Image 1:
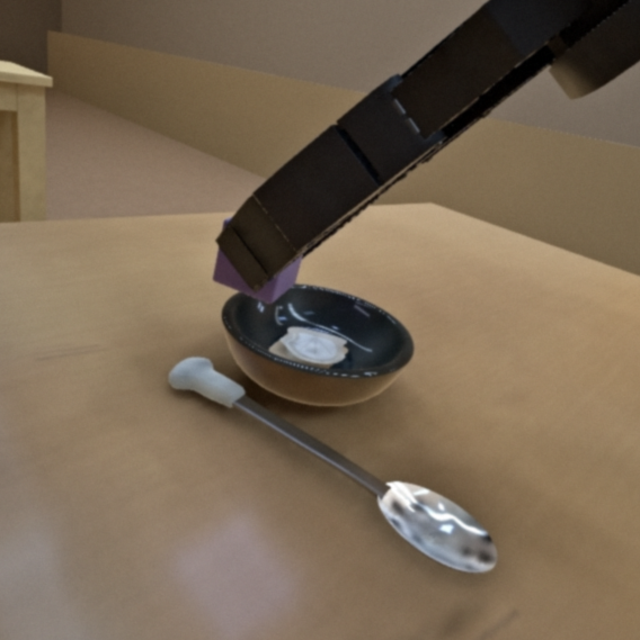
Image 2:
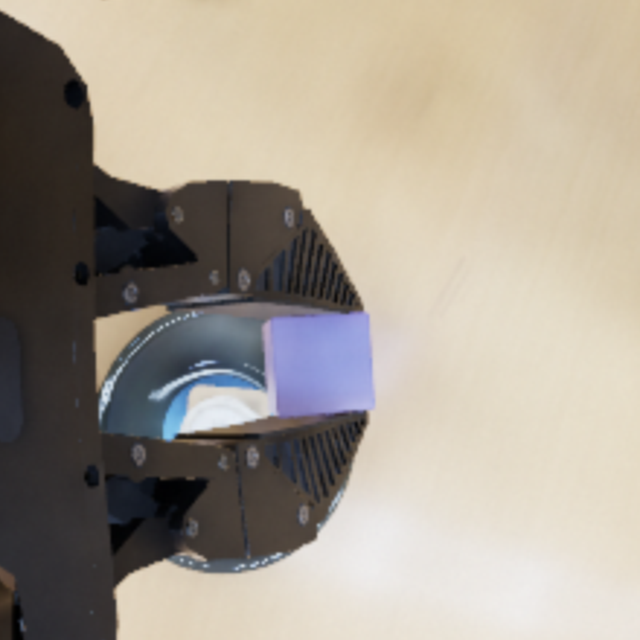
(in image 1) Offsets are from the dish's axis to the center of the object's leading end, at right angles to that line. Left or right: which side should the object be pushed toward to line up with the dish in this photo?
right

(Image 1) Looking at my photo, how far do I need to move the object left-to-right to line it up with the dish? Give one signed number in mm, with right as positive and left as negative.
+32.9 mm

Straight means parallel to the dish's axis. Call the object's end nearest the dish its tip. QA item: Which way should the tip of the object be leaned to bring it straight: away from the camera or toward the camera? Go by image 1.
The tip should be leaned 2° toward the camera.

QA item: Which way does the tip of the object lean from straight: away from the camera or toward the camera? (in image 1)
The tip leans 2° away from the camera.

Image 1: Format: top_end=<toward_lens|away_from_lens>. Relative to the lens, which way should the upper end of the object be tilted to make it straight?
top_end=away_from_lens

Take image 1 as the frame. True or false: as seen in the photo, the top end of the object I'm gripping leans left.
False

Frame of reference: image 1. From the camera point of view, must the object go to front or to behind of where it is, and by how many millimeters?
To behind, 13.9 mm

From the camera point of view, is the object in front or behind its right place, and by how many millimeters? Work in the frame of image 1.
In front, 13.9 mm

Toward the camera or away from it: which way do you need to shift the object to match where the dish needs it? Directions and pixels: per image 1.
Away
